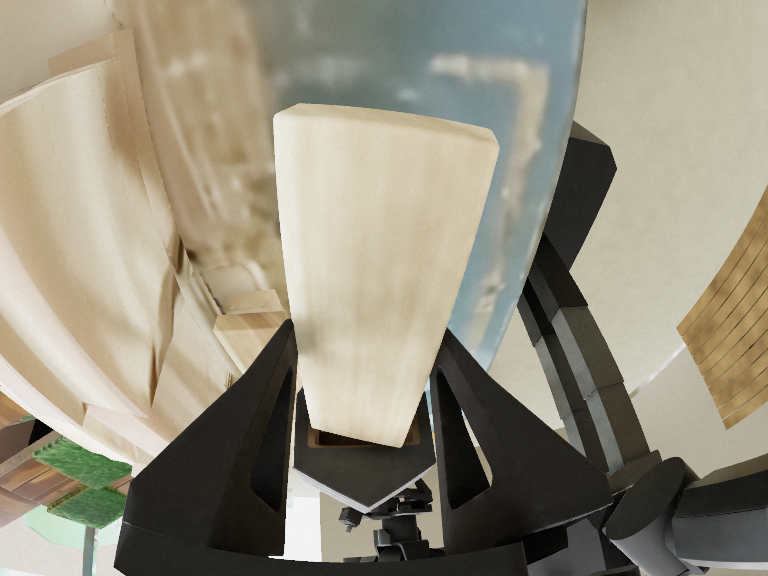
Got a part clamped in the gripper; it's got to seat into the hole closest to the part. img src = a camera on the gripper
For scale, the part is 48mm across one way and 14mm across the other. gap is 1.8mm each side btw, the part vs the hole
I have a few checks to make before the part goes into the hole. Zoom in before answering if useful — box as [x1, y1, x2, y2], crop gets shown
[100, 60, 530, 490]
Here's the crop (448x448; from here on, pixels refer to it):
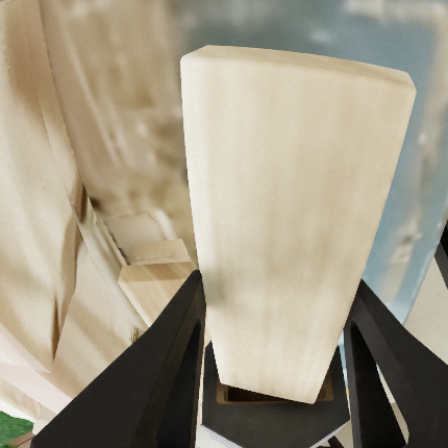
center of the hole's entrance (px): x=274, y=385
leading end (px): x=269, y=383
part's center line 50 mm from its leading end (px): x=273, y=330
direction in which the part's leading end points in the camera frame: [-0.09, 0.74, 0.66]
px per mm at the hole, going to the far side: 1.8
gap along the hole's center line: 2 mm
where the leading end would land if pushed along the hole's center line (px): x=269, y=384
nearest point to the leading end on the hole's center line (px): x=274, y=383

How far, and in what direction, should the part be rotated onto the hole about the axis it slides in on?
16 degrees counterclockwise

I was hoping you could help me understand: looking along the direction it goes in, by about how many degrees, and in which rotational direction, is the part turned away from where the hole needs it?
16° clockwise

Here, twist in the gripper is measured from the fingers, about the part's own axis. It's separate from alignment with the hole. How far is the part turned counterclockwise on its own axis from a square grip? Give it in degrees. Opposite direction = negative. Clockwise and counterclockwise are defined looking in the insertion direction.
-14

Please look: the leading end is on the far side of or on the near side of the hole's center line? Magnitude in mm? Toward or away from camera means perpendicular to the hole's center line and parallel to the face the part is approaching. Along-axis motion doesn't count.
0 mm

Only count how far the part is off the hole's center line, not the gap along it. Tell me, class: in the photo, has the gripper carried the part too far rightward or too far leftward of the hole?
It has carried it too far leftward.

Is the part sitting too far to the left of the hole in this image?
Yes

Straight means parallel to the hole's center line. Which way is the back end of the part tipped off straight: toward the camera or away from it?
The back end is tipped away from the camera.

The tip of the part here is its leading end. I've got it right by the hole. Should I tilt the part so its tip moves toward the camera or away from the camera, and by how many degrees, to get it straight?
Tip away from the camera, 4°
